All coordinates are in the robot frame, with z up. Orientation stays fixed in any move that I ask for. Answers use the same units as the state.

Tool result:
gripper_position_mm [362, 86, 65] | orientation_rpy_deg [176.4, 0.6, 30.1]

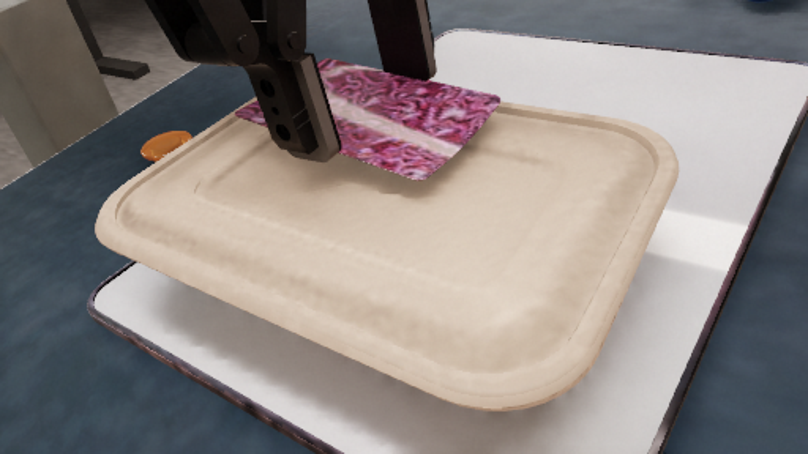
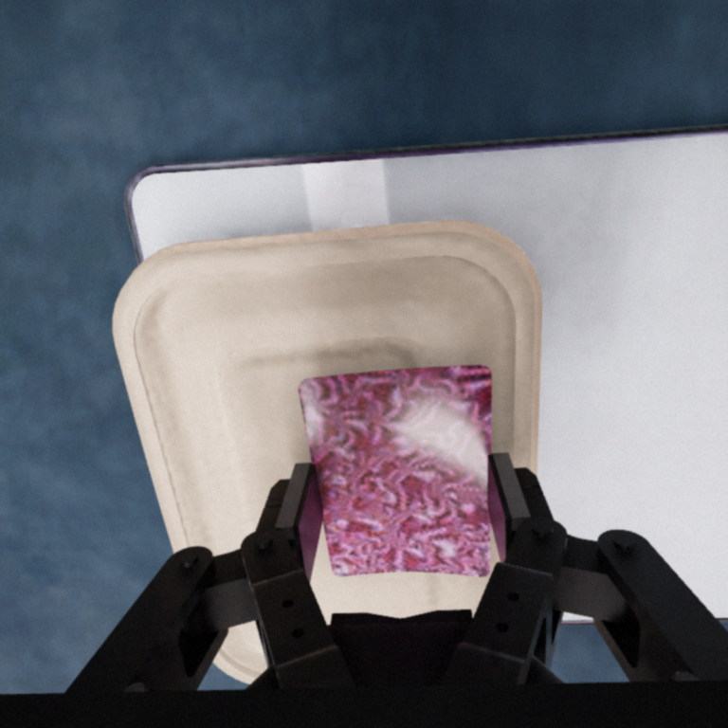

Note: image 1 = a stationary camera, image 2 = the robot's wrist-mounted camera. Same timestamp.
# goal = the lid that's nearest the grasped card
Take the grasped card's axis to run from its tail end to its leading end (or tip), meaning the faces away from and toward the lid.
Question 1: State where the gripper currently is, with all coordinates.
[362, 86, 65]
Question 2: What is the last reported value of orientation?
[176.4, 0.6, 30.1]
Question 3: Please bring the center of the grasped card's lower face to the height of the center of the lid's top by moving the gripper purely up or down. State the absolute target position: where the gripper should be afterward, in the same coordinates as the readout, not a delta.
[362, 86, 54]
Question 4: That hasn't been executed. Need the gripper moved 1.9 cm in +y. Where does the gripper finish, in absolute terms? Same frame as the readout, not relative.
[362, 105, 65]
